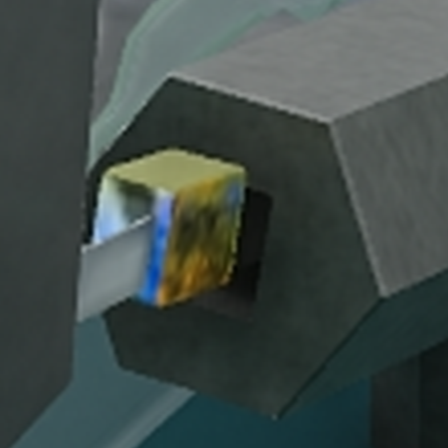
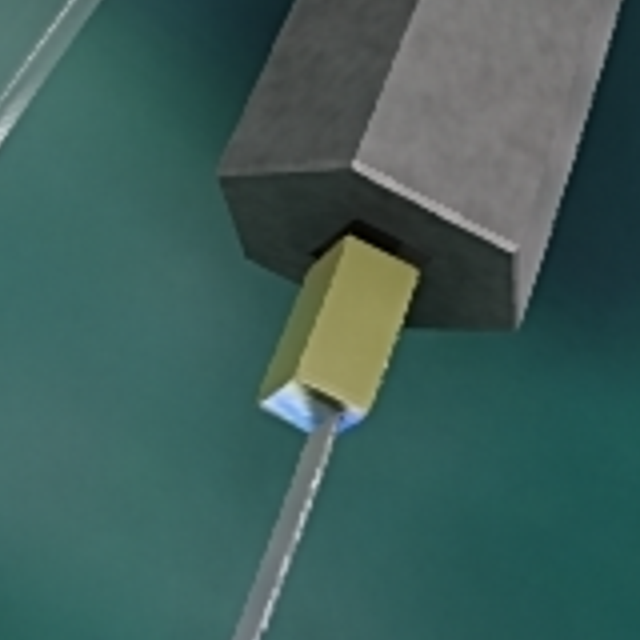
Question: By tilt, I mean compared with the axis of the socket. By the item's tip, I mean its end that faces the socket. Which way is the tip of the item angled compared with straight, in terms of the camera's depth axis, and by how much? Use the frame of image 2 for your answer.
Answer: Away from the camera, 2°
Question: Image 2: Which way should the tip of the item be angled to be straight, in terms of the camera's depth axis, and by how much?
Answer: Toward the camera, 2°
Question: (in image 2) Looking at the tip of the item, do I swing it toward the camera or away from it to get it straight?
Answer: Toward
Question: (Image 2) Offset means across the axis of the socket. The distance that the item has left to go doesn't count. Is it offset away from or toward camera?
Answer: Toward
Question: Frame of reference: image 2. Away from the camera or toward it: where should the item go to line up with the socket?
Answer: Away from it
